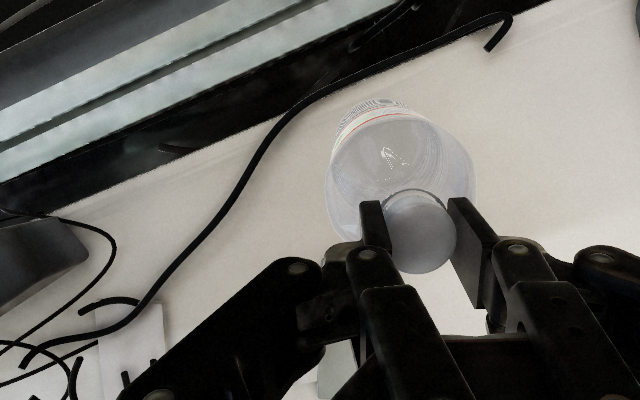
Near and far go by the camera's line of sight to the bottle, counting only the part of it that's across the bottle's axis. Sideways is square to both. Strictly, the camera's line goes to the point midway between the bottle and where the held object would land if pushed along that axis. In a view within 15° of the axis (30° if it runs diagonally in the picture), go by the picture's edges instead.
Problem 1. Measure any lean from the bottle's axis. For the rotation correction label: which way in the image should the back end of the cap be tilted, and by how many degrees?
Left, 2.1°
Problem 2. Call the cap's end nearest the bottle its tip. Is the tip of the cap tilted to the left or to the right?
The tip is tilted to the left.
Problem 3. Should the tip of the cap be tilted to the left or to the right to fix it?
The tip should be tilted to the right.
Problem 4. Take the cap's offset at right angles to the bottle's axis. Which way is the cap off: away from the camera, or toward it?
away
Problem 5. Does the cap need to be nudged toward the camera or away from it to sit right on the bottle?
Toward it
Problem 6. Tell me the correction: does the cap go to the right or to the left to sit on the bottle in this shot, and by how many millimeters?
To the right, 1 millimeter
